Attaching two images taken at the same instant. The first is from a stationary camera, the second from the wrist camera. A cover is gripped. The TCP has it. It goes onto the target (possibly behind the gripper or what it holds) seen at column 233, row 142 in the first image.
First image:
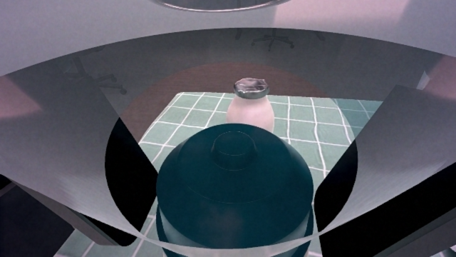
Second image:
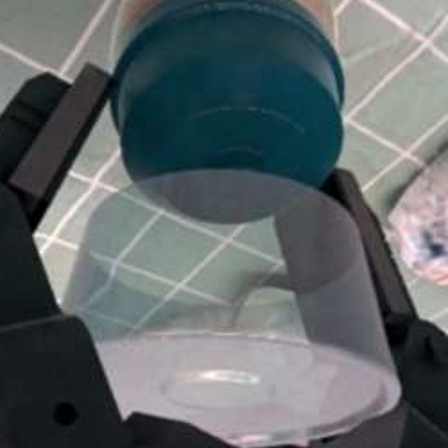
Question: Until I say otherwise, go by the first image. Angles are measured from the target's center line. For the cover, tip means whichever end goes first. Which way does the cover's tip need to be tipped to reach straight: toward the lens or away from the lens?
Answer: Toward the lens, by 12°.

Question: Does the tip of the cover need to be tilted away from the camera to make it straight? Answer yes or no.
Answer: no

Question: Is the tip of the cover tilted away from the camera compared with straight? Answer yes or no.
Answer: yes

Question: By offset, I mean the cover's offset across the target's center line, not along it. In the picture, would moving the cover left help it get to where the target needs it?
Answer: No

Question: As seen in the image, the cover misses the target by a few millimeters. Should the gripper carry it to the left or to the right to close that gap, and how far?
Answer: To the right, 1 mm

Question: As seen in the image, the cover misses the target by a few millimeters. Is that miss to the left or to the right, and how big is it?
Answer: To the left, 1 mm

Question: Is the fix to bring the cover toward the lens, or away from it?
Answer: Away from the lens, 6 mm.
